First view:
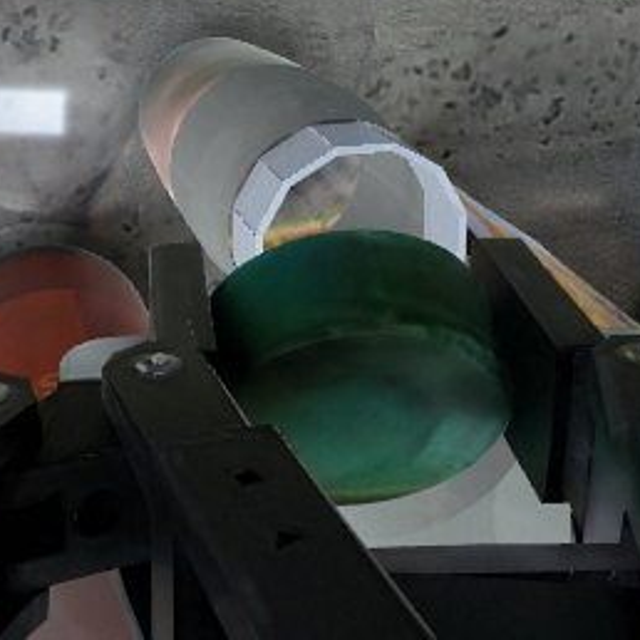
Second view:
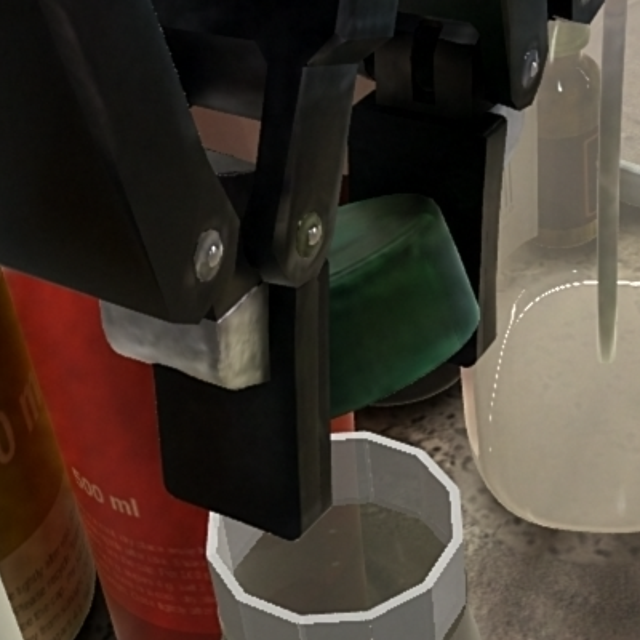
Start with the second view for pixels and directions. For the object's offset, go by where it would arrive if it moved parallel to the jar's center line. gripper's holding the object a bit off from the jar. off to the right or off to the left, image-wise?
to the right
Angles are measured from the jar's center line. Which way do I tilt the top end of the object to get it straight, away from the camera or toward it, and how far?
Toward the camera, 22.9 degrees
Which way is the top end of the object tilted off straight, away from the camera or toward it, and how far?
Away from the camera, 22.9 degrees
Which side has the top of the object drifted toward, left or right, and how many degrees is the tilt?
Left, 14.9°
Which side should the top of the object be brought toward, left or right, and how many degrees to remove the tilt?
Right, 14.9°
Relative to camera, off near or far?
Far
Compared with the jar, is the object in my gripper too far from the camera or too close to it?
It's too far from the camera.
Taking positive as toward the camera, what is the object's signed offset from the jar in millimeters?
-10.6 mm
